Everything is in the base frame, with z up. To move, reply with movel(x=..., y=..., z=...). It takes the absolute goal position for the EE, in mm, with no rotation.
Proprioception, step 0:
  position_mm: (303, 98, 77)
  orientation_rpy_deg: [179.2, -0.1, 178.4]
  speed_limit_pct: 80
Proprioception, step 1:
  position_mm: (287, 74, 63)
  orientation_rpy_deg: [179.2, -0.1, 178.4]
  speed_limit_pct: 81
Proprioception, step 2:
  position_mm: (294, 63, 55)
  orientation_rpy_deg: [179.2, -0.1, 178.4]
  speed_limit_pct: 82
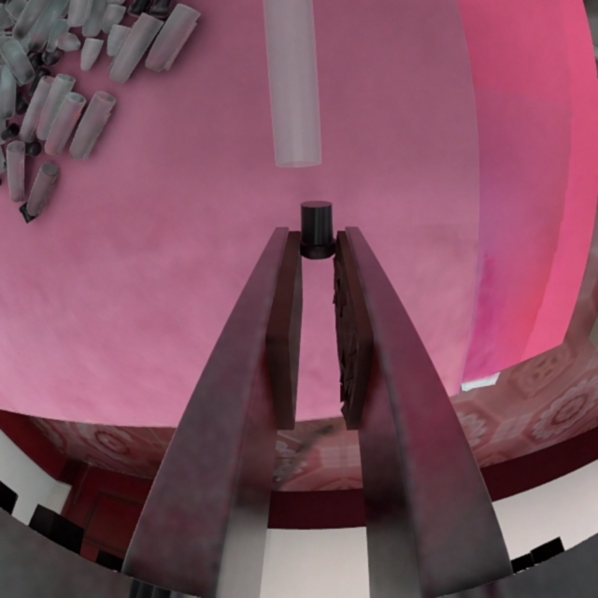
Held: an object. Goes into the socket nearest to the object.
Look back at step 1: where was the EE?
(287, 74, 63)

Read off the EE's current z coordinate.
55 mm

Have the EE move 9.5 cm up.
movel(x=294, y=63, z=150)
